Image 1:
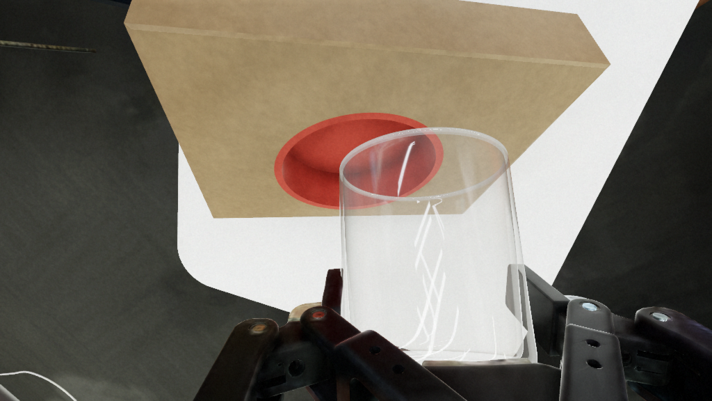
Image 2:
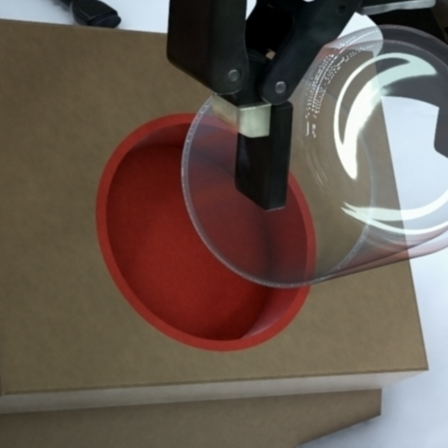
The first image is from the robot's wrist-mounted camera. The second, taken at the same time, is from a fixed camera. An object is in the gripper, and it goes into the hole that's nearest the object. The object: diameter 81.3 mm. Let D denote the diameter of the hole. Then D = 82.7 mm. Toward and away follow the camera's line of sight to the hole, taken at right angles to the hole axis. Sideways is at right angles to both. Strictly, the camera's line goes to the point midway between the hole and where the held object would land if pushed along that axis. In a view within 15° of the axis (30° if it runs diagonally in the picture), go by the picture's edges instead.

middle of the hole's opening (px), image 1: [359, 171]
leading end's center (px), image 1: [420, 169]
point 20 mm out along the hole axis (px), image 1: [363, 203]
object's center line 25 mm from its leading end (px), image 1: [423, 217]
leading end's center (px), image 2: [280, 179]
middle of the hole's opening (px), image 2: [210, 229]
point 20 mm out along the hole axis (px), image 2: [237, 213]
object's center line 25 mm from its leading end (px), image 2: [313, 168]
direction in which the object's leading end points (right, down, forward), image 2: [-0.54, 0.15, 0.83]
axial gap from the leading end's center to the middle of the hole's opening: 9.9 mm
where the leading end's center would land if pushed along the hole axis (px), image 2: [267, 187]
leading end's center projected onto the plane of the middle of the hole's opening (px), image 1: [416, 153]
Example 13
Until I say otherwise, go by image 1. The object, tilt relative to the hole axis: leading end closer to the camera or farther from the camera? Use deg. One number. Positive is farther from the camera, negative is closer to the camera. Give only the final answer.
-7.7
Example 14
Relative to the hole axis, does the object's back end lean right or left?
left
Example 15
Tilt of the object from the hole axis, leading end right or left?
right
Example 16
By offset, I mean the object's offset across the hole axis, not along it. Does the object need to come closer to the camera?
No.
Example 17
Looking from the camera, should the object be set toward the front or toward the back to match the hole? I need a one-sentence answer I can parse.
It should be set toward the back.
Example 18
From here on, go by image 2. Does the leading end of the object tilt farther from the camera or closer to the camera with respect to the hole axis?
farther
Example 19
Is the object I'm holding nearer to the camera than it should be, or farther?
It's farther than it should be.
